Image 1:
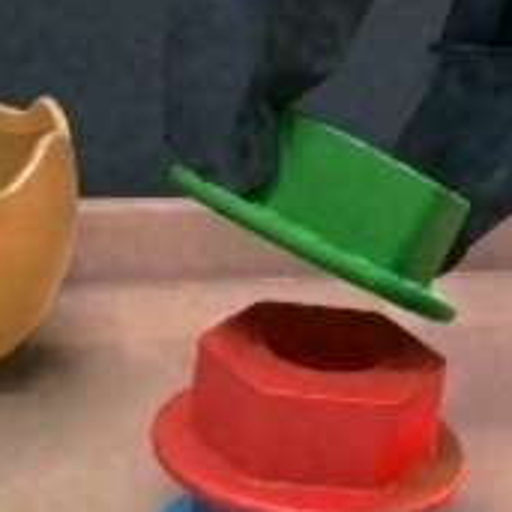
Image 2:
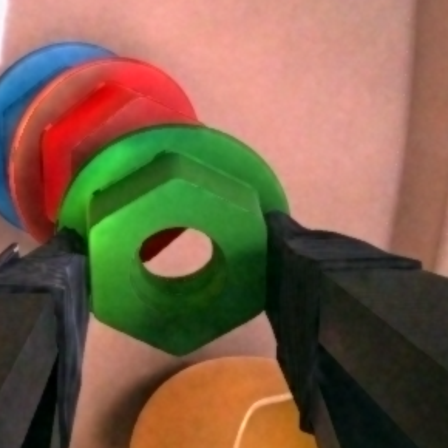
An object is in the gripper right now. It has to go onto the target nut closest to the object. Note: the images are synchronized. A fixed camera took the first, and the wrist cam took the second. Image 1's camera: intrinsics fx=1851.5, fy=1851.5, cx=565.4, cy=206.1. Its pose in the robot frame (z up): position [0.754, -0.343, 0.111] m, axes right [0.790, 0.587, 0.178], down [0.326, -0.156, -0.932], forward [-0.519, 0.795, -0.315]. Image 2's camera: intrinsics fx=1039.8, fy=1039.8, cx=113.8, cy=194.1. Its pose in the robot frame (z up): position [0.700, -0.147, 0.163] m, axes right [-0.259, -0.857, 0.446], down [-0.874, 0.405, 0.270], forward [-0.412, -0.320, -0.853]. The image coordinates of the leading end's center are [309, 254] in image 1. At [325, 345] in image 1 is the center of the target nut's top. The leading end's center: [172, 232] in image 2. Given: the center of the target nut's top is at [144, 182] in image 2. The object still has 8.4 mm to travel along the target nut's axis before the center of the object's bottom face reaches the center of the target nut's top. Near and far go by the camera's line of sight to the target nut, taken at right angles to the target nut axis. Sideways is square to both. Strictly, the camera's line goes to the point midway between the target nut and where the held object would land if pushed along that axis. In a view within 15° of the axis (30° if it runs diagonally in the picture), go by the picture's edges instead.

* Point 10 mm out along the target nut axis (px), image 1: [338, 259]
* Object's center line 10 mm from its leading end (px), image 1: [352, 172]
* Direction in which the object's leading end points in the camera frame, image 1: [-0.46, 0.88, -0.04]
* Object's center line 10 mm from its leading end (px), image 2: [176, 261]
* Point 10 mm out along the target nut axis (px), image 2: [176, 200]
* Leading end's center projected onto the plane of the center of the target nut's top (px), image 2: [145, 216]
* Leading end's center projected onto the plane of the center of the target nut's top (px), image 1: [298, 325]
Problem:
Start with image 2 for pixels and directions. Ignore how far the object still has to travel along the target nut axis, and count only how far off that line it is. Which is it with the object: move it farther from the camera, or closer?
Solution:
Move it closer to the camera, 3.3 mm.
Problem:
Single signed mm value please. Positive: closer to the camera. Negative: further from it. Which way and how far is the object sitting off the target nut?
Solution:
-3.3
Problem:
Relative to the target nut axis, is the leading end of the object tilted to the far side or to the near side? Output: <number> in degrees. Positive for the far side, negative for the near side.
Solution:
20
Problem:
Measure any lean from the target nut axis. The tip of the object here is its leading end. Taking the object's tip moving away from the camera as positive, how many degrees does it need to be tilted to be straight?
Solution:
-20°
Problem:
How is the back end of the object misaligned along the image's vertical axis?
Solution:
Tilted down
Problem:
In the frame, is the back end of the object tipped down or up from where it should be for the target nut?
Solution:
down
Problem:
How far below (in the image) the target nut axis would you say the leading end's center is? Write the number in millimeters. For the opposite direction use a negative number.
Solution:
4.3
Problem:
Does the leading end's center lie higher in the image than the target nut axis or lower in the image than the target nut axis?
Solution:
Lower
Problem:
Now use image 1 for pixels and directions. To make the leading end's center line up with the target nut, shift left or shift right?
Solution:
Right
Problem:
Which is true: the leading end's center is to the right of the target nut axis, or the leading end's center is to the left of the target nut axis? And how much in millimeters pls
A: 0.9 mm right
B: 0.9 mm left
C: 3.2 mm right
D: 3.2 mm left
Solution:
D
